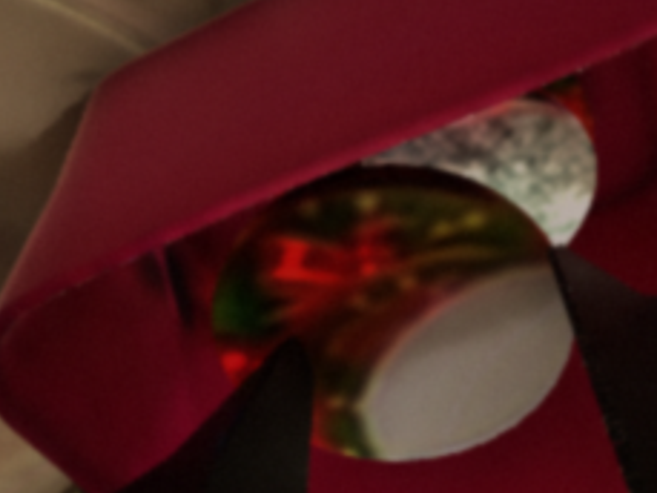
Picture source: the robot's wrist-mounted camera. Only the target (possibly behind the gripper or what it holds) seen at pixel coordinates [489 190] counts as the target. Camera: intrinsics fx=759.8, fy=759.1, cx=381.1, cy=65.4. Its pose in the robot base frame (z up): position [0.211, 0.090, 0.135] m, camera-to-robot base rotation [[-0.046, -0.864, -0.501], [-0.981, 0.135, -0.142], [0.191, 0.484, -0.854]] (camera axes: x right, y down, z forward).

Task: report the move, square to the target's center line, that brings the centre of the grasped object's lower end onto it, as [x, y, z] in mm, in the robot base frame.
[-3.3, -24.3, 0.0]
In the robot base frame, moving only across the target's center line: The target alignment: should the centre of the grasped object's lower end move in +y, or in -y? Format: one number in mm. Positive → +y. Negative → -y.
-24.3
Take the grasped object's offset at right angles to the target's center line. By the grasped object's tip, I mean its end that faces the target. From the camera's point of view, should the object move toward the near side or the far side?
Toward the far side.
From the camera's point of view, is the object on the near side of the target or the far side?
The near side.
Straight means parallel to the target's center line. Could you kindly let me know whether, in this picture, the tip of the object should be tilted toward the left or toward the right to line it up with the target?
The tip should be tilted toward the left.
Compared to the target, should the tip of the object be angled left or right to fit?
Left.
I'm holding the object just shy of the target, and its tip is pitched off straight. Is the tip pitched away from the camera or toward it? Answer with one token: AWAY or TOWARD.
AWAY
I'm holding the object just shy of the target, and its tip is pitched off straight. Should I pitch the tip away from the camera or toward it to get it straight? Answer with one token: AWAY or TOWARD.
TOWARD
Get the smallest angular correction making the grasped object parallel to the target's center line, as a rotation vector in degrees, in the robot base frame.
[12, -7, 0]
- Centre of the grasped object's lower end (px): x=392, y=316
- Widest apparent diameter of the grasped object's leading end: 356 px
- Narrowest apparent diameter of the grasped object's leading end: 280 px
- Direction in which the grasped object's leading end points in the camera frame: [0.02, -0.39, 0.92]
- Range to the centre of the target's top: 14.6 cm
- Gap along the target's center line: 28.1 mm
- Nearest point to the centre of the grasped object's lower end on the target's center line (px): x=545, y=303
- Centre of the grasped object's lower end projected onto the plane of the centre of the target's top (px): x=360, y=197
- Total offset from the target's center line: 24.5 mm
